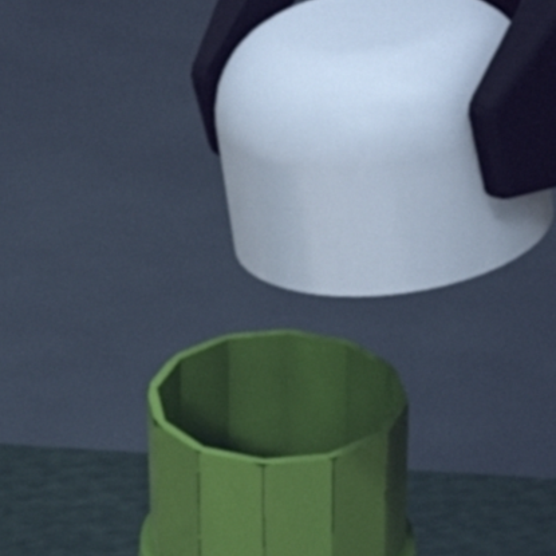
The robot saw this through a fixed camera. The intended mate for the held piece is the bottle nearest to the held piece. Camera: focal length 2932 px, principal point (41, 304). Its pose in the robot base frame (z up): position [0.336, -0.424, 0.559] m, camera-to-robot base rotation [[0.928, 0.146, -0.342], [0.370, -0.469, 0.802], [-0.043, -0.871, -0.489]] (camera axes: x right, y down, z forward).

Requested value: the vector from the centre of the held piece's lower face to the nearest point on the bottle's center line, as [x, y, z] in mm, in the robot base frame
[-17.3, 2.1, 0.0]

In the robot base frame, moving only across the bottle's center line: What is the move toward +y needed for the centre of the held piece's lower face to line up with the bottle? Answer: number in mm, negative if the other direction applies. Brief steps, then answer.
Move to the right ≈ -16.0 mm, along [0.96, 0.29, 0.00]
Move further from the camera ≈ 7.0 mm, along [-0.29, 0.96, 0.00]
y: -16.0 × 0.29 + 7.0 × 0.96 = 2.1 mm
Answer: +2.1

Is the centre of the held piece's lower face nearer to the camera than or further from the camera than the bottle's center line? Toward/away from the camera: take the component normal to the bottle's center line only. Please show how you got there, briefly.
Leading end at (392, 228), bottle at (276, 394)
Gap along the axis ≈ 30.9 mm
Pushed straight on, it lands at (389, 421)
Its miss has a component of 25.5 px nearer to the camera
Scale that way ≈ 3.66 px/mm
Offset = 25.5 / 3.66 = 7.0 mm
Answer: nearer

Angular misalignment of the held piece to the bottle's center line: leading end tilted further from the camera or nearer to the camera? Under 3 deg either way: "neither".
nearer

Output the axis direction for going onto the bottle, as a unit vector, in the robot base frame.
[0.00, 0.00, -1.00]

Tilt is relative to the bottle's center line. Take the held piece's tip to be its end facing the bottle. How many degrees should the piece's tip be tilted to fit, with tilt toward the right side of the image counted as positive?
-8°

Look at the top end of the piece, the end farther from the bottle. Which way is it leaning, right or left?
Left

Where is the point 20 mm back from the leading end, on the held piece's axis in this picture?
(374, 91)

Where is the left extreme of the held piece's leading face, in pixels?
(235, 247)

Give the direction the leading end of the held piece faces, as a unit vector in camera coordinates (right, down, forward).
[0.17, 0.90, 0.40]

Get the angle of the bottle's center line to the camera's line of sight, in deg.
59

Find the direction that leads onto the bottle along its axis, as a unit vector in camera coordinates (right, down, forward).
[0.04, 0.87, 0.49]

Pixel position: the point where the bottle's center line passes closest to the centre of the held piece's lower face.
(276, 204)

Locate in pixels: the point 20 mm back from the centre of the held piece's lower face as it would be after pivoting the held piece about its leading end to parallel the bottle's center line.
(395, 94)

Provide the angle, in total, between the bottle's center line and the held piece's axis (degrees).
9
